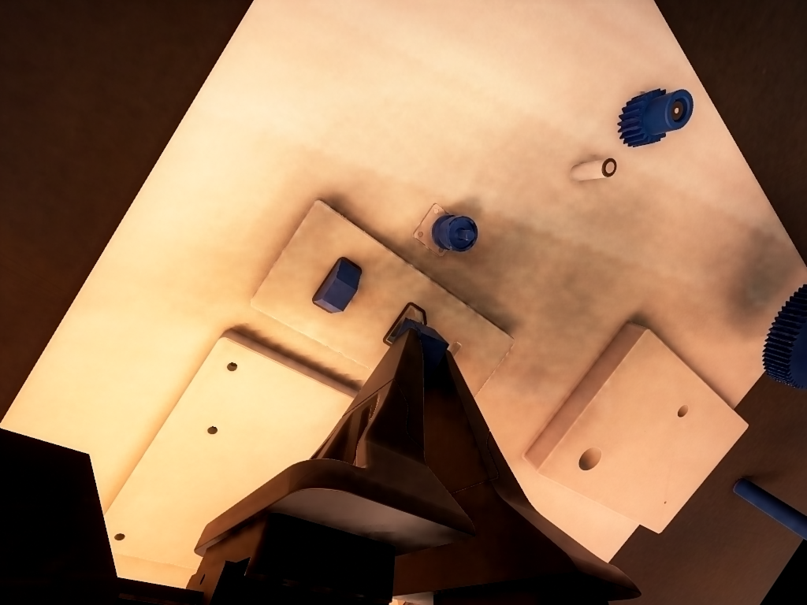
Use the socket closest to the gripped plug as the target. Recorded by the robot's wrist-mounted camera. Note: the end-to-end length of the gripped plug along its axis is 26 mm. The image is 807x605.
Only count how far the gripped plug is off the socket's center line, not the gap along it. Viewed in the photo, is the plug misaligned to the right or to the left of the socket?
Left
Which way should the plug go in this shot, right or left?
It should go right.
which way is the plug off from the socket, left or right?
left
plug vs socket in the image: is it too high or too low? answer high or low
low
